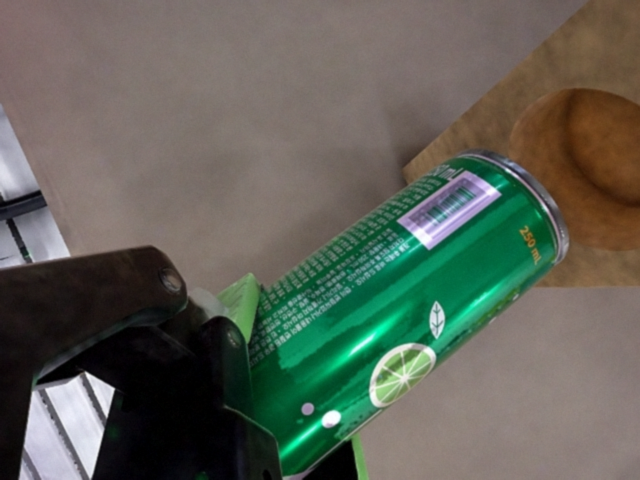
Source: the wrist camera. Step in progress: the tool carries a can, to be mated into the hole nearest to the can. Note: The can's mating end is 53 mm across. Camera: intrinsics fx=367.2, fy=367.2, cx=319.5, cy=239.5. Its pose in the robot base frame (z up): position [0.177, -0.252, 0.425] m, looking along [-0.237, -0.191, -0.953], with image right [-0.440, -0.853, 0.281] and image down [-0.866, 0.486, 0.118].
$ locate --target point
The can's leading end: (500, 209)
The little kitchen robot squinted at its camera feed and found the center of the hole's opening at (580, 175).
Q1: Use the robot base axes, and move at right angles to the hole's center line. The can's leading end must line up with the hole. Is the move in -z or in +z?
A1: +z
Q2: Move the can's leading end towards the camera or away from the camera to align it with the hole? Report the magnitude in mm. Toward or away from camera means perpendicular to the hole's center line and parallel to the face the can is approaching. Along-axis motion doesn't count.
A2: Towards, 18.1 mm
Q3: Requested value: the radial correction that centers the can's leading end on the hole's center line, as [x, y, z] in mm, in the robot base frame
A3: [4.0, 0.0, 18.2]
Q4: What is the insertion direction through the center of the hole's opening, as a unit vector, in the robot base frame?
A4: [0.00, -1.00, 0.00]
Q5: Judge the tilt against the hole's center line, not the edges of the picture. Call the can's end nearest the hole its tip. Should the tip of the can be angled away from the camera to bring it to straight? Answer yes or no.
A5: yes
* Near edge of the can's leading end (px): (542, 182)
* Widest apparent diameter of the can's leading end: 150 px
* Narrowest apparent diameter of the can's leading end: 82 px
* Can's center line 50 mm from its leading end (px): (392, 293)
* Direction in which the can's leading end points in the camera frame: [0.80, -0.58, 0.13]
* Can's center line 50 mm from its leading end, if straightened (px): (386, 280)
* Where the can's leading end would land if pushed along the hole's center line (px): (536, 187)
